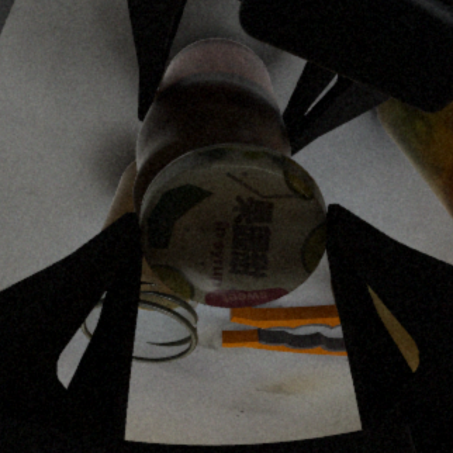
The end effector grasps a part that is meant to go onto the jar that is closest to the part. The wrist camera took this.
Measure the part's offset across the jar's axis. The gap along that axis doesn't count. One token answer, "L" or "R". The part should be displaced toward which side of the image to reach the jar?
L

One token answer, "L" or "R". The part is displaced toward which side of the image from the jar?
R

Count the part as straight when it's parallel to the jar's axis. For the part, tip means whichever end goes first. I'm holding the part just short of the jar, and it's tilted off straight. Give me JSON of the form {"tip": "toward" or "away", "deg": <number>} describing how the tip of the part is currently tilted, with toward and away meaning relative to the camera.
{"tip": "away", "deg": 7}

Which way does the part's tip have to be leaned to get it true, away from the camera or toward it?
Toward
